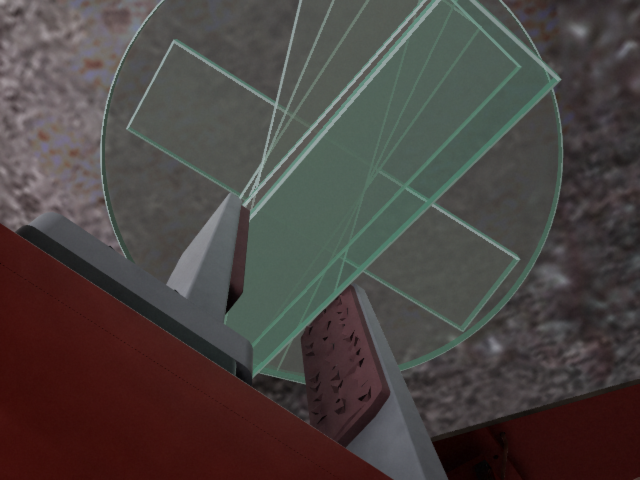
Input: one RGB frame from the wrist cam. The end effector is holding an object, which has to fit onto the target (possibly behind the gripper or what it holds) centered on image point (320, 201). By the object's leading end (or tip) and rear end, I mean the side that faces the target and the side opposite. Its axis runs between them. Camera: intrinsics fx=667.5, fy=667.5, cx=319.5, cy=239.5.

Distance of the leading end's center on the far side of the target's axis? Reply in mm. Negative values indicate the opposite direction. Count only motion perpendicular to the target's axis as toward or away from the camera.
0.2

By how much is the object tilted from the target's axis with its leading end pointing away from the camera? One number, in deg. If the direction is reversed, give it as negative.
-11

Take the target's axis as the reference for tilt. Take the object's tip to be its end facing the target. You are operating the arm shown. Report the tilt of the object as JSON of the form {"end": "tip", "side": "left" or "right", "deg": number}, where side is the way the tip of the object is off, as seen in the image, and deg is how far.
{"end": "tip", "side": "right", "deg": 4}

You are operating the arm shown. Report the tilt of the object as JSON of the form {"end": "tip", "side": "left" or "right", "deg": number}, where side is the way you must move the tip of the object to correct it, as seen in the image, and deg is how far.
{"end": "tip", "side": "left", "deg": 4}

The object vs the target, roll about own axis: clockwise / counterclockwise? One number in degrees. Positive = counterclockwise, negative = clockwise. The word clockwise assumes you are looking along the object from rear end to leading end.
2

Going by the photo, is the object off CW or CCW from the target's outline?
It's off 2° CCW.

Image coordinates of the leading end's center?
(319, 225)

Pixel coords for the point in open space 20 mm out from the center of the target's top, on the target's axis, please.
(318, 223)

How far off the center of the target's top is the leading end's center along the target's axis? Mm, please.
20.7 mm

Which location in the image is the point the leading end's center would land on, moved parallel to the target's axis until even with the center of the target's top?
(321, 202)
